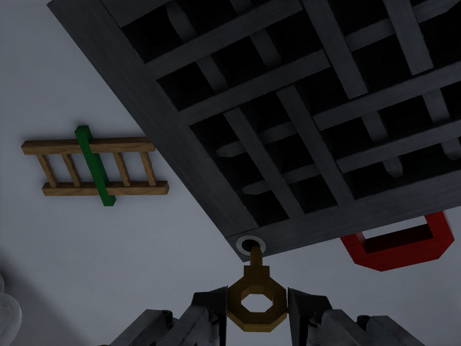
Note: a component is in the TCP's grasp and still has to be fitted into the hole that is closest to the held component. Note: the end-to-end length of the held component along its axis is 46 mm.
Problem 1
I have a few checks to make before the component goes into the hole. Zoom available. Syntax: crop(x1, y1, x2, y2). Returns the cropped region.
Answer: crop(210, 210, 310, 310)
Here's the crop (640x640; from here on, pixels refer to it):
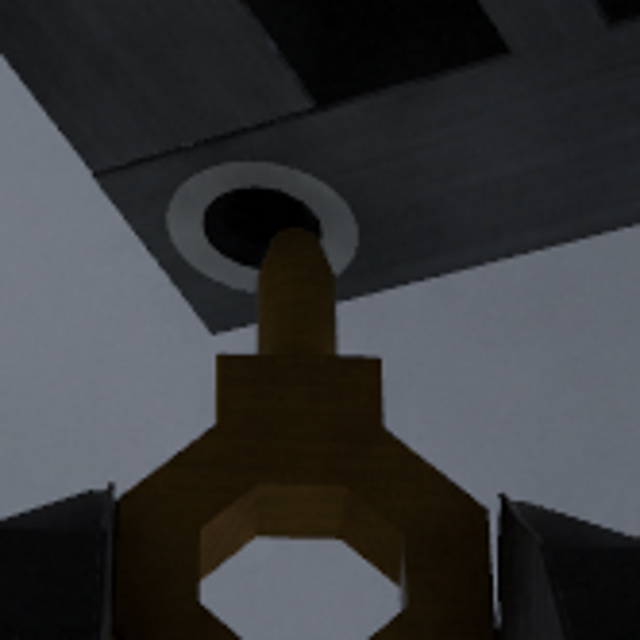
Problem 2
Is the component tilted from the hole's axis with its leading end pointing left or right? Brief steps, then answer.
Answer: Leading end at (295, 241)
30 mm back along its center line: (300, 564)
If it were straight, that would be at (248, 562)
The difference has a component of 51.5 px right
At about 14.45 px/mm, that's 51.5 / 14.45 = 3.6 mm
Its back end leans asin(3.6 / 30) = 7° that way, so its leading end points left
Final answer: left
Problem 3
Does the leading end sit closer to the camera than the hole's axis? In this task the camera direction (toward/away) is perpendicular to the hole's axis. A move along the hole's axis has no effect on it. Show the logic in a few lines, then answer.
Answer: Leading end at (295, 241), hole at (262, 228)
Gap along the axis ≈ 3.4 mm
Pushed straight in, it lands at (300, 208)
Its miss has a component of 25.5 px closer to the camera
Scale that way ≈ 8.73 px/mm
Offset = 25.5 / 8.73 = 2.9 mm
Final answer: yes
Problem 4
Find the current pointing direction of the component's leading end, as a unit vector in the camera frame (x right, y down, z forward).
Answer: [0.03, -0.63, 0.77]
